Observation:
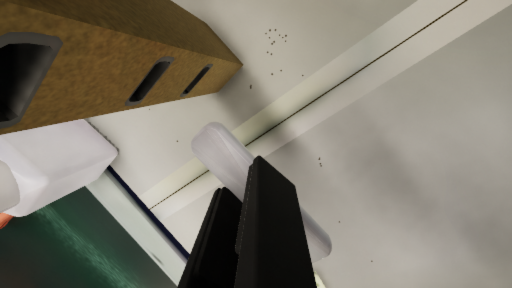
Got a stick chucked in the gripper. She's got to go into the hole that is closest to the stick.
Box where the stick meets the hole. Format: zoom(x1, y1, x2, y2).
zoom(90, 30, 300, 240)
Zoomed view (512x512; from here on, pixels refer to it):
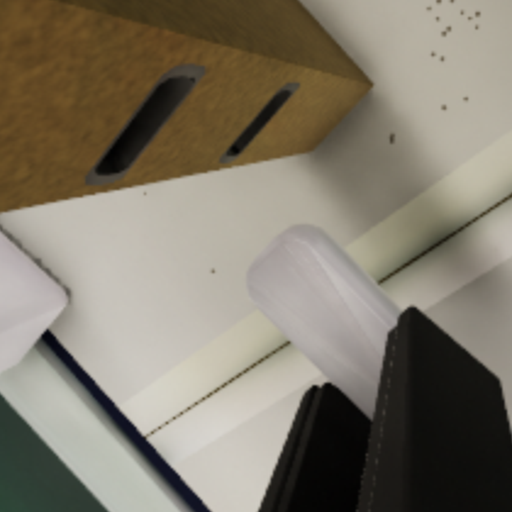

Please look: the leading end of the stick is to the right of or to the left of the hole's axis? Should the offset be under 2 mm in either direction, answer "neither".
neither

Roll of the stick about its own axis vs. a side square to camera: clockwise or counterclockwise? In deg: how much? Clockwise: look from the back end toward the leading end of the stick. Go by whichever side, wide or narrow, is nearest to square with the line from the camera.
counterclockwise, 32°

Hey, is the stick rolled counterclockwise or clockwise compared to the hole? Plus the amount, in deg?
counterclockwise, 5°

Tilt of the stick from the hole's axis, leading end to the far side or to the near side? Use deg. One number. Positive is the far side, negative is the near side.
-1

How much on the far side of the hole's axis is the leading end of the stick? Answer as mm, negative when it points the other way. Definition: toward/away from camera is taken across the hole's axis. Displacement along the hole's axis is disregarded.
11.8

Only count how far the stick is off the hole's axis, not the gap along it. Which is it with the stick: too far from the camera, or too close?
Too far from the camera, 11.8 mm.

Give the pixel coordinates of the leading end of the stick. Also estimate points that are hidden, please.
(266, 245)

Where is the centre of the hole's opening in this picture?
(143, 127)

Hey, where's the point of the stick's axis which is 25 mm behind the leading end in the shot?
(358, 339)

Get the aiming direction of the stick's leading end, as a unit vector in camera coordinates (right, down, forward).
[-0.68, -0.72, -0.12]

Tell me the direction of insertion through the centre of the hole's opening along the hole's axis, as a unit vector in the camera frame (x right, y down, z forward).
[-0.68, -0.72, -0.11]

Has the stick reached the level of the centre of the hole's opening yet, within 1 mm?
no

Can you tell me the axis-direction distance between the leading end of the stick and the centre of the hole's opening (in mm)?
25.5 mm

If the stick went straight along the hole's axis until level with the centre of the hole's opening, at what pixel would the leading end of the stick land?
(167, 144)
